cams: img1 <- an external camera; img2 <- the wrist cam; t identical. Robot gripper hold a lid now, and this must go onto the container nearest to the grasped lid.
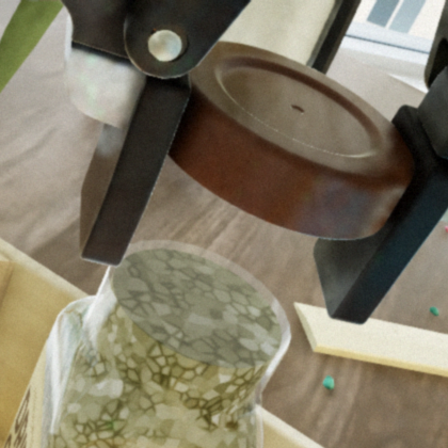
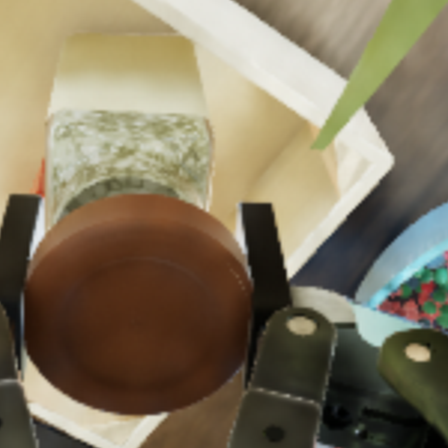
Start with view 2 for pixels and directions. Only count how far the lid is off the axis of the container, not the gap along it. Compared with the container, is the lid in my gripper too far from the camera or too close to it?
It's too close to the camera.
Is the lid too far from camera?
No
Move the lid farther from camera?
Yes
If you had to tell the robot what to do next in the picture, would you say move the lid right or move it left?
I'd say move it left.
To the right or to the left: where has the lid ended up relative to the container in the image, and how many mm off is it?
To the right, 2 mm
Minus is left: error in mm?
2 mm
